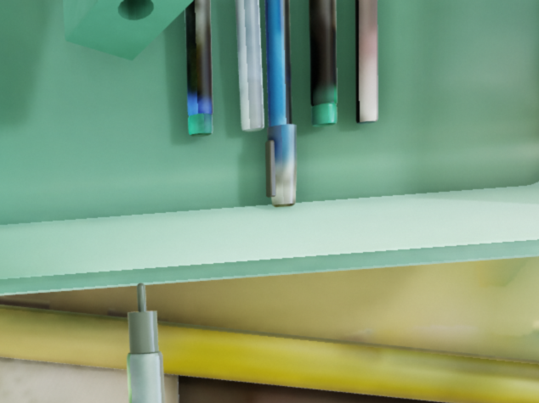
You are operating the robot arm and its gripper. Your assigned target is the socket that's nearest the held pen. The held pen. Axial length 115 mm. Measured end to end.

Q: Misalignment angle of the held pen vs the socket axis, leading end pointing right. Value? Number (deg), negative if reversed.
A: 1
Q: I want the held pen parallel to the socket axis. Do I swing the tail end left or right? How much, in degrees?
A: right, 1°
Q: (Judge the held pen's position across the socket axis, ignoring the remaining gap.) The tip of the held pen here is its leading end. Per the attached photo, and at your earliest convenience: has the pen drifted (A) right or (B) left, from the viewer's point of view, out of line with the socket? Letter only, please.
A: B
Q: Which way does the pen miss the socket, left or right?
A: left
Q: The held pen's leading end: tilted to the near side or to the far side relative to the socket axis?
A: near side
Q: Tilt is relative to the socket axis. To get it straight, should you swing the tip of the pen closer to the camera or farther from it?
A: farther
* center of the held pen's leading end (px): (140, 282)
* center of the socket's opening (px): (135, 8)
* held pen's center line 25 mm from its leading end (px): (145, 378)
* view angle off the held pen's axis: 88°
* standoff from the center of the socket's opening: 79.3 mm
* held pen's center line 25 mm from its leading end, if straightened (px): (147, 378)
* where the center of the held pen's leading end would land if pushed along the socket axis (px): (121, 4)
